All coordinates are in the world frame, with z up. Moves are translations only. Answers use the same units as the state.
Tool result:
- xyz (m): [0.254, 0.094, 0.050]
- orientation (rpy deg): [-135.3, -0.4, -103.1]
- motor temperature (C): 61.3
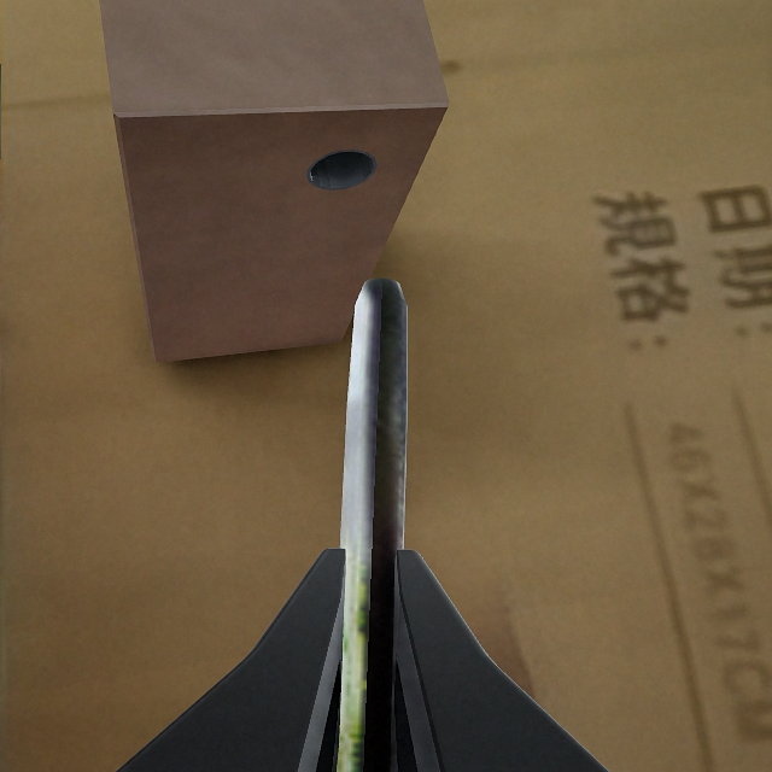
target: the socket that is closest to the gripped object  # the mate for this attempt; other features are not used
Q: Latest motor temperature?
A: 61.3 C
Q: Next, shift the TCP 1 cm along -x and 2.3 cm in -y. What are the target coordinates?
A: [0.244, 0.071, 0.050]
